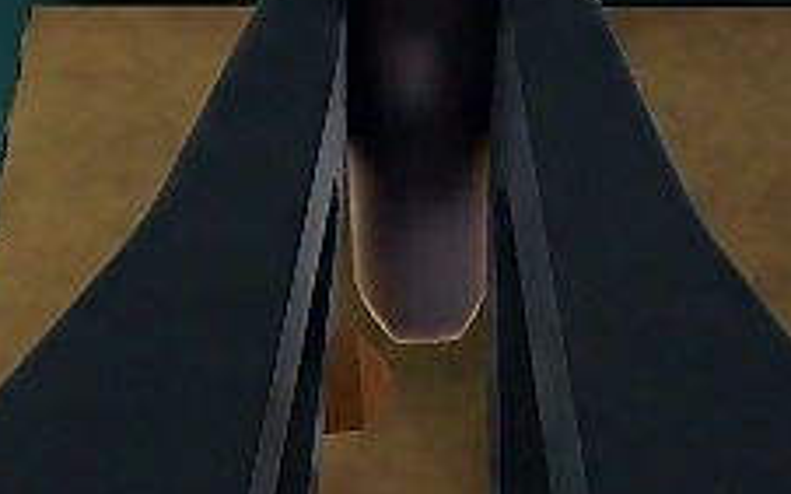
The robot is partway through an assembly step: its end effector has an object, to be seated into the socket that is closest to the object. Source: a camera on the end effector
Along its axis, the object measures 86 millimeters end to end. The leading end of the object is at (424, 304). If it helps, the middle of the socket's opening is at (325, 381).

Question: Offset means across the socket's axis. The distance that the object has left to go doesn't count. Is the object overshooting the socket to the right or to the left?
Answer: right
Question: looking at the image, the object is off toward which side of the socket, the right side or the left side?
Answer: the right side
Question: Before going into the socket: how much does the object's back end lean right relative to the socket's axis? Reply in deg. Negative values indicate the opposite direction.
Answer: 0
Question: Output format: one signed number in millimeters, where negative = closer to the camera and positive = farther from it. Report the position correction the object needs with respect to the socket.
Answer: 0.9
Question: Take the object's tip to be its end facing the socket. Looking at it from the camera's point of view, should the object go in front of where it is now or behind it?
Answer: behind
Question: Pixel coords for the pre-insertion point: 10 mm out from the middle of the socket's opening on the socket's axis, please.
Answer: (318, 308)
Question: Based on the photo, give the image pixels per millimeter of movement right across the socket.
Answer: 12.5
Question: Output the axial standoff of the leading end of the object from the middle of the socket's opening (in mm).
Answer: 11.0 mm
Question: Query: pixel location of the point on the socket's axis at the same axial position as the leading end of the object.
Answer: (318, 301)
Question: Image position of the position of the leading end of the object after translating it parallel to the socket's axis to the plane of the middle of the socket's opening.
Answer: (425, 384)
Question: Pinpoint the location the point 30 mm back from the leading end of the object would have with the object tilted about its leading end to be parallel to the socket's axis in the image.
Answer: (418, 31)
